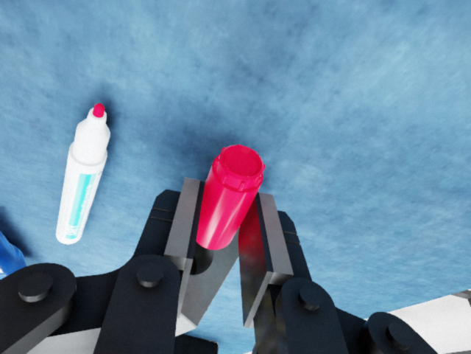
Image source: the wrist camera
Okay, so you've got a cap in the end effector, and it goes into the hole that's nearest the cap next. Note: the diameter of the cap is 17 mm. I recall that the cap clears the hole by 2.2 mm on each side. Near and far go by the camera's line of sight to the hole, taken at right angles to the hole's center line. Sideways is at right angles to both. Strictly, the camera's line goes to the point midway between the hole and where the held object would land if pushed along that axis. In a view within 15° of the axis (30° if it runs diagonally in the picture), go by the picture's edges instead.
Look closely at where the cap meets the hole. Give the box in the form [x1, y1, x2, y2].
[130, 90, 340, 300]
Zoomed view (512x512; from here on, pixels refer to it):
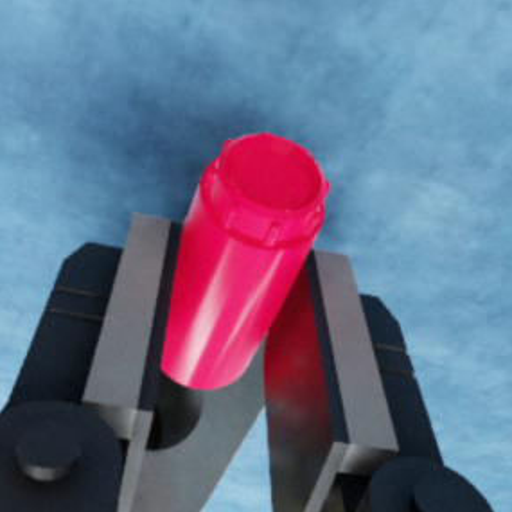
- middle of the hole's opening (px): (149,390)
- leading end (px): (201,342)
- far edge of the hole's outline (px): (187,357)
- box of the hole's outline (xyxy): [92, 335, 202, 450]
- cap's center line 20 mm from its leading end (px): (229,278)
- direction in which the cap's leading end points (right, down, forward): [-0.26, 0.60, 0.76]
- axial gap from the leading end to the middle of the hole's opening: 19 mm
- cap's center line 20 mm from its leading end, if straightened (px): (261,288)
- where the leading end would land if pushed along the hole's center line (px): (155,383)
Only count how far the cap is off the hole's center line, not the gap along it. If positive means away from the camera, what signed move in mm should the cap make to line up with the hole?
-2 mm
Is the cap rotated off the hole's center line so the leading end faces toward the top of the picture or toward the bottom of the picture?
down
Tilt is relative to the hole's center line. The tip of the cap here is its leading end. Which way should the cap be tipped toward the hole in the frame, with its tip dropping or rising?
rising
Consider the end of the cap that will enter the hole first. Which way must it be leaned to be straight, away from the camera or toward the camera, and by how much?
Toward the camera, 8°
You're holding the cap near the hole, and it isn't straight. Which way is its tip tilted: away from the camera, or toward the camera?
away
